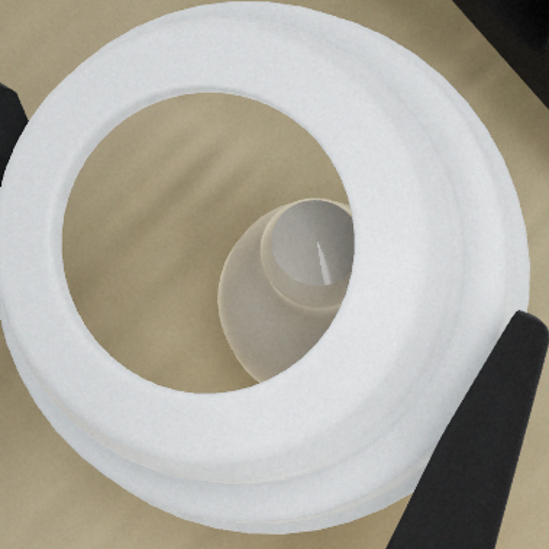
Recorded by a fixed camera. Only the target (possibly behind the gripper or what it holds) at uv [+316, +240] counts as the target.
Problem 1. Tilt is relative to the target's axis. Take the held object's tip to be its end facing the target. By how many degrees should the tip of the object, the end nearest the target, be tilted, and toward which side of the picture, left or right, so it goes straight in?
12° to the left

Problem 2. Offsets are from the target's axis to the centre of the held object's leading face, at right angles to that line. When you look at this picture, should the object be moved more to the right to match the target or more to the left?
right

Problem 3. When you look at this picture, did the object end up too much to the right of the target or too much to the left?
left

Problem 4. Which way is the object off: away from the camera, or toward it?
toward

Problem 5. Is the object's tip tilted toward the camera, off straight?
No.
